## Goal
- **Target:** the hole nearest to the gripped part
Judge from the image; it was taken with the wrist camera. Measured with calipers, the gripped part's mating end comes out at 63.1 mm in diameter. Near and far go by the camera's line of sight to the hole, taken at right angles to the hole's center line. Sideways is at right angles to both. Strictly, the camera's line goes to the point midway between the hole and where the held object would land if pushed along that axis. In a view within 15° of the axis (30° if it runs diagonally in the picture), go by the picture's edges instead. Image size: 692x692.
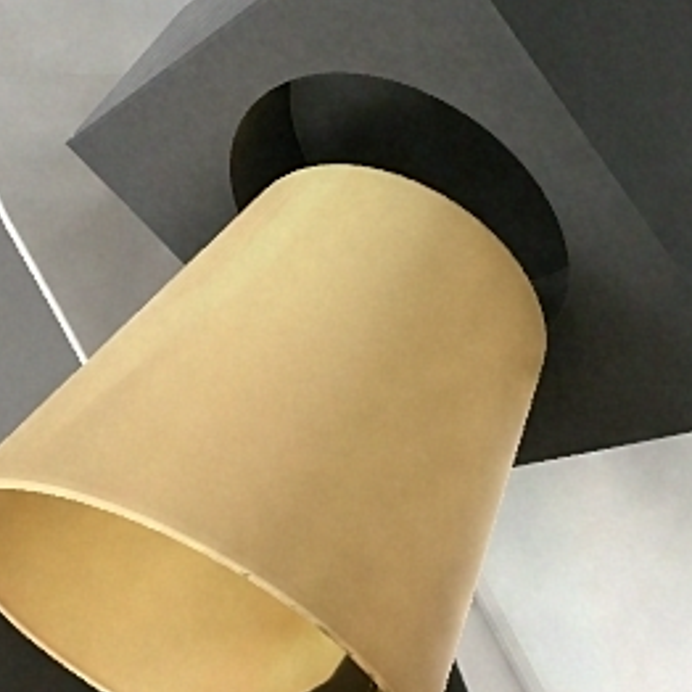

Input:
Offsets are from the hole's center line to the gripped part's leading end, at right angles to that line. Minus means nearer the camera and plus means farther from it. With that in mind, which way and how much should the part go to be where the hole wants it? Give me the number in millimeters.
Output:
-5.1 mm

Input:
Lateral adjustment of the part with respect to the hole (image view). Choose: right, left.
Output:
Left

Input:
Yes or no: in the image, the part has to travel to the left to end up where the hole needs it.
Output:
Yes
